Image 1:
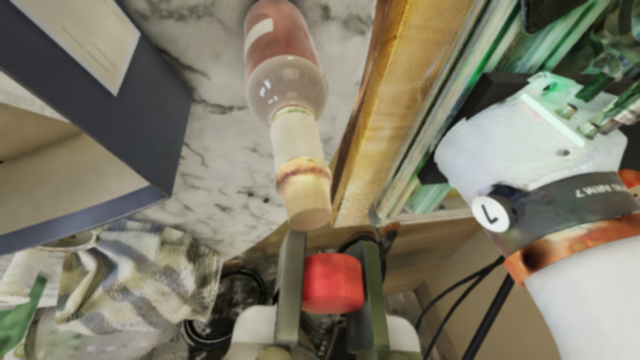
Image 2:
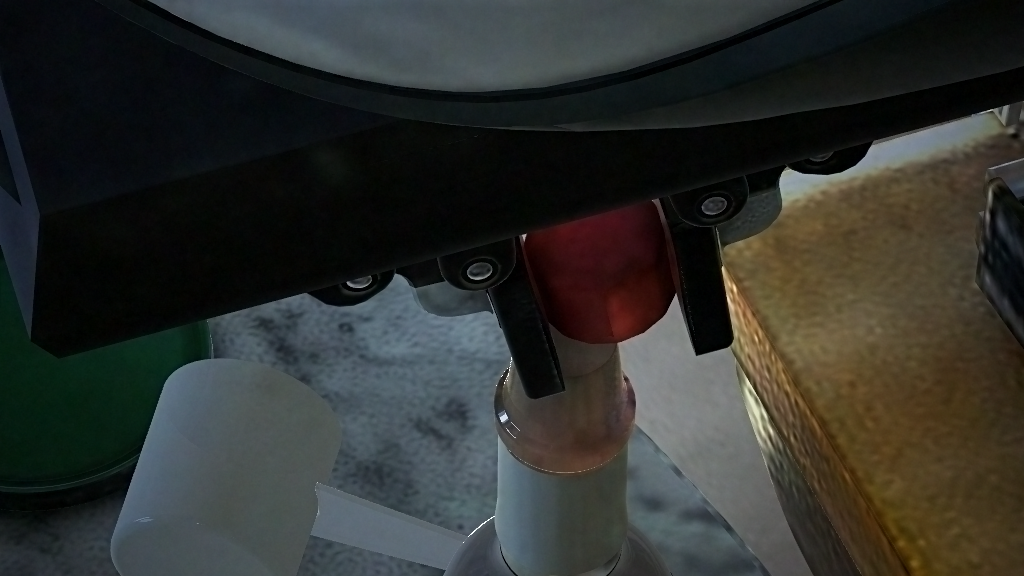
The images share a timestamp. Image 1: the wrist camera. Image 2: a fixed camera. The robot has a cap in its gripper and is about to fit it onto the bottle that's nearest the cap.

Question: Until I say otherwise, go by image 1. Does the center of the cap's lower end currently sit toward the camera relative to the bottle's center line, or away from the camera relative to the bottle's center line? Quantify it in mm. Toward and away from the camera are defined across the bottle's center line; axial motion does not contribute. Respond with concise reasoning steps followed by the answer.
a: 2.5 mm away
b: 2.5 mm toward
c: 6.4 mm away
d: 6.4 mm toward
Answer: Image 1: leading end at x=329, y=265, bottle at x=310, y=220
Image 2: leading end at x=607, y=285, bottle at x=566, y=337
Let g be the gap along the axis, d the offset away from image 1's camera, and s the offset to the right in image 1
s ≈ 3.7 mm
In image 1 it looks 18.8 mm out along the axis: 0.88 g + 0.48 d - 0.01 s = 18.8
In image 2 it looks 9.1 mm out along the axis: 0.64 g - 0.63 d + 0.44 s = 9.1
Solving: g = 17.9 mm, d = 6.4 mm
=> c
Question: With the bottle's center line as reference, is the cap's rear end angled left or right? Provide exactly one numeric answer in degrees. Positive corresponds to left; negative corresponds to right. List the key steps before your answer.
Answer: Leading end at x=329, y=265
10 mm back along its center line: x=329, y=292
If it were straight, that would be at x=334, y=292
The difference has a component of 5.3 px left
At about 2.73 px/mm, that's 5.3 / 2.73 = 1.9 mm
Its rear end leans asin(1.9 / 10) = 11° that way, so its leading end points right
=> +11
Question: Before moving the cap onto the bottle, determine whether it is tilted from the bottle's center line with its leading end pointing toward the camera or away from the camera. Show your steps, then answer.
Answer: If it were straight, the cap would be seen about 71° from end-on
It's seen about 69° from end-on
Its rear end leans 71 - 69 = 2° toward the camera, so its leading end points away from the camera
=> away
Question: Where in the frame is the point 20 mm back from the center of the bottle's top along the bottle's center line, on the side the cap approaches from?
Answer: x=319, y=267
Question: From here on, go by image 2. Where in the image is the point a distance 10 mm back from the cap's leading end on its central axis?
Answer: x=598, y=250
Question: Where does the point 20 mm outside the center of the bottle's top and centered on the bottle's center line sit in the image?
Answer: x=569, y=263
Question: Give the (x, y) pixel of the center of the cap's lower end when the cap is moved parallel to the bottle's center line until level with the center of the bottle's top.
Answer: x=603, y=352
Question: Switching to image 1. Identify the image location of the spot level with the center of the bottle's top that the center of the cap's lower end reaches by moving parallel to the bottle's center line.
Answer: x=320, y=225
